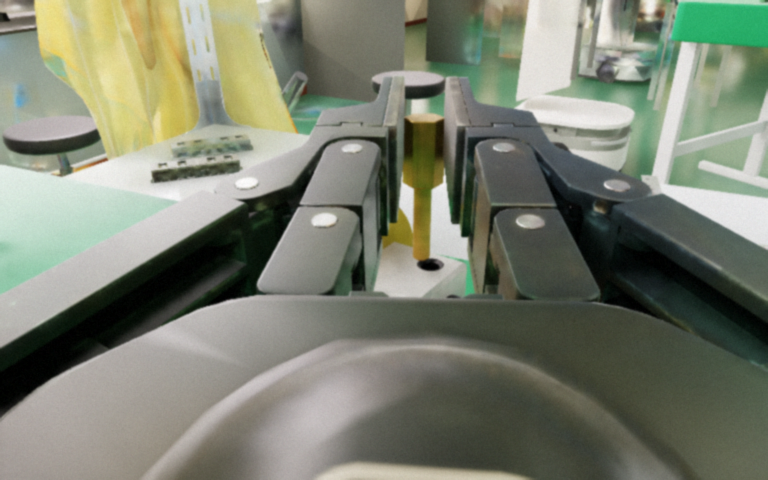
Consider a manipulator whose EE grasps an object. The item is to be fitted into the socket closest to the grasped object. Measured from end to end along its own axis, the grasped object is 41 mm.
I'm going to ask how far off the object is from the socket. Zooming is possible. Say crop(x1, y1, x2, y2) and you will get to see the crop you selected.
crop(330, 150, 510, 330)
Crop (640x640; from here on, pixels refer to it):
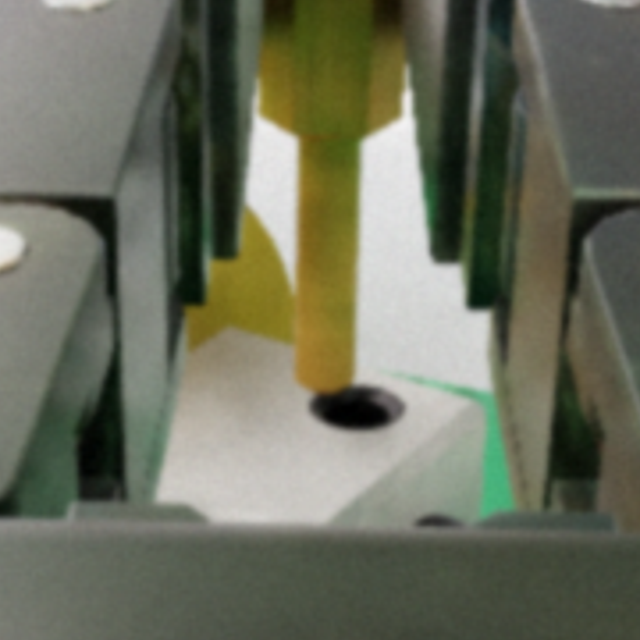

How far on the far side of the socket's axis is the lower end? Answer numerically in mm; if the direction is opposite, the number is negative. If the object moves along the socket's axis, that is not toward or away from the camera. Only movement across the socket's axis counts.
-2.7

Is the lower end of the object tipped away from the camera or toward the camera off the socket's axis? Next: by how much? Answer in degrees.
toward, 2 degrees
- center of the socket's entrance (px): (356, 407)
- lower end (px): (324, 385)
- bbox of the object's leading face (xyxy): [293, 372, 354, 399]
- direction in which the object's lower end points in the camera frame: [0.01, 0.91, 0.41]
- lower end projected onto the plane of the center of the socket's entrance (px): (323, 422)
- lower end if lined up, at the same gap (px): (357, 371)
